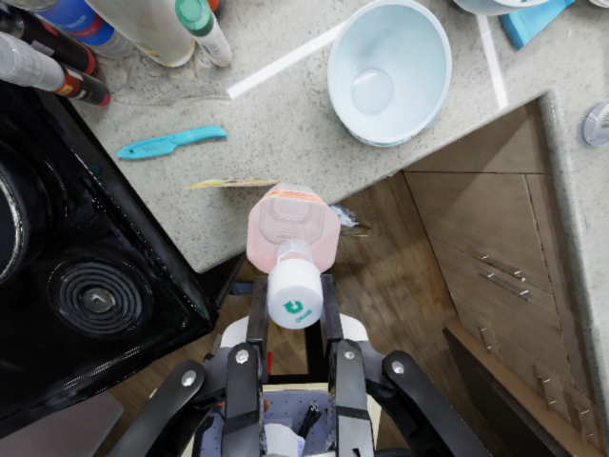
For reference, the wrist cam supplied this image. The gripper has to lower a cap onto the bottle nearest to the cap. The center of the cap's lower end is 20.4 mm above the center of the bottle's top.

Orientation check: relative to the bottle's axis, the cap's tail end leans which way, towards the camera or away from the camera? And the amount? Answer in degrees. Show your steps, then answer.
If it were straight, the cap would be seen about 28° from end-on
It's seen about 36° from end-on
Its tail end leans 36 - 28 = 8° away from the camera, so its leading end points towards the camera
Answer: 8° away
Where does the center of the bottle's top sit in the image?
(294, 267)
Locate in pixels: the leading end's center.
(294, 281)
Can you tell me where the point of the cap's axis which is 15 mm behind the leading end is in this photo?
(295, 297)
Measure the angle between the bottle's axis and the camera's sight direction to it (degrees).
25
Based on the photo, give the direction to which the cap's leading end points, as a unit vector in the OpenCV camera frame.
[-0.06, -0.38, 0.92]
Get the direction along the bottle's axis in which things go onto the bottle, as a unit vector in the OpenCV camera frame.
[-0.06, -0.26, 0.96]
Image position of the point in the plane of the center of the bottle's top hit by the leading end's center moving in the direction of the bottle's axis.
(294, 267)
